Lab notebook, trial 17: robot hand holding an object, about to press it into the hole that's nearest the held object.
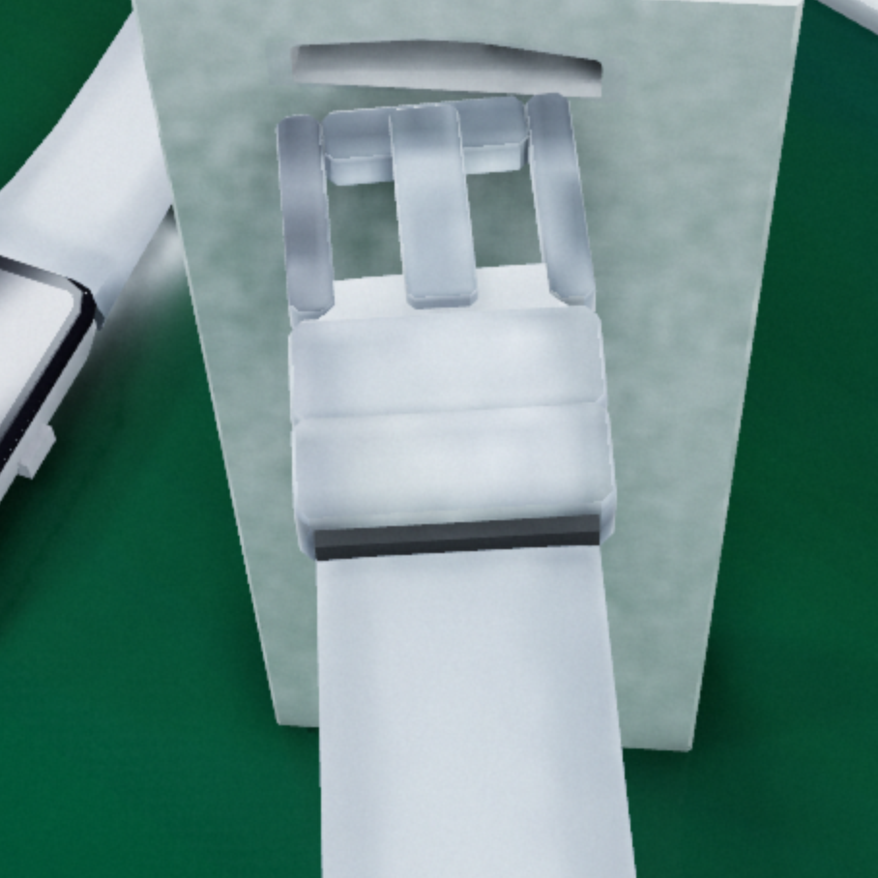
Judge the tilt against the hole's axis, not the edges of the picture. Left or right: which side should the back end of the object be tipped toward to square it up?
Left
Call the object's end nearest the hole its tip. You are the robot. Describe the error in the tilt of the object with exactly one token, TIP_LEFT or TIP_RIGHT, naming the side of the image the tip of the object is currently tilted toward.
TIP_LEFT
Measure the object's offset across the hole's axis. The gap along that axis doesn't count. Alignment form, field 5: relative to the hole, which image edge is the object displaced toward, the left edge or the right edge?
Left edge
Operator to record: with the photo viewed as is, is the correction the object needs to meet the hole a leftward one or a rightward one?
Rightward
